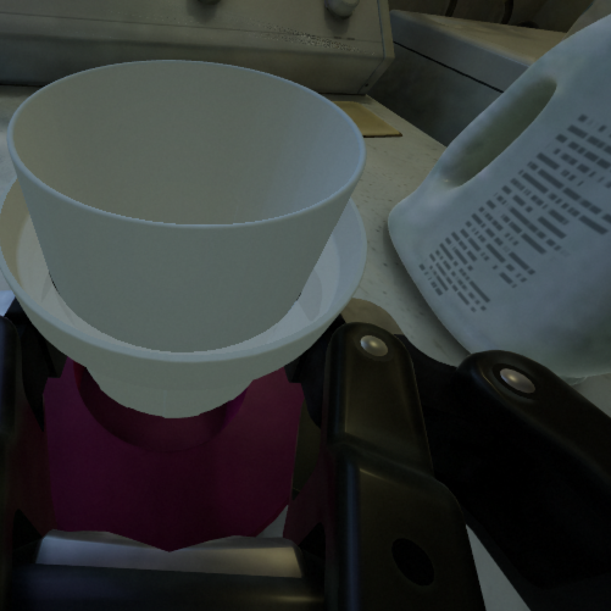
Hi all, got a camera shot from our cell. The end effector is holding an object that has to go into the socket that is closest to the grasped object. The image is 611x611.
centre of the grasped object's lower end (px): (171, 319)
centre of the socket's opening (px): (163, 351)
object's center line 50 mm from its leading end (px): (180, 186)
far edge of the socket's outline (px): (179, 285)
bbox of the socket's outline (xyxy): [74, 282, 249, 450]
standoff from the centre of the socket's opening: 30.1 mm
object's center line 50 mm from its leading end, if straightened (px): (203, 187)
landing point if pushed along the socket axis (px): (160, 362)
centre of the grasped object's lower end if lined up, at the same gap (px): (174, 307)
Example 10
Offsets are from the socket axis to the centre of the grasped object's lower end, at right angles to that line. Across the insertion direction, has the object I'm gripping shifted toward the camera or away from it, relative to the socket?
It has shifted toward the camera.
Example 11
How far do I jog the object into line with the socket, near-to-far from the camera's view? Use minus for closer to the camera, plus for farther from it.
+4.5 mm
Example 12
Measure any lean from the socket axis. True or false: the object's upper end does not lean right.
true
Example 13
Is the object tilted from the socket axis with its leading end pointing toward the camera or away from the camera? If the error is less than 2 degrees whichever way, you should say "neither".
neither
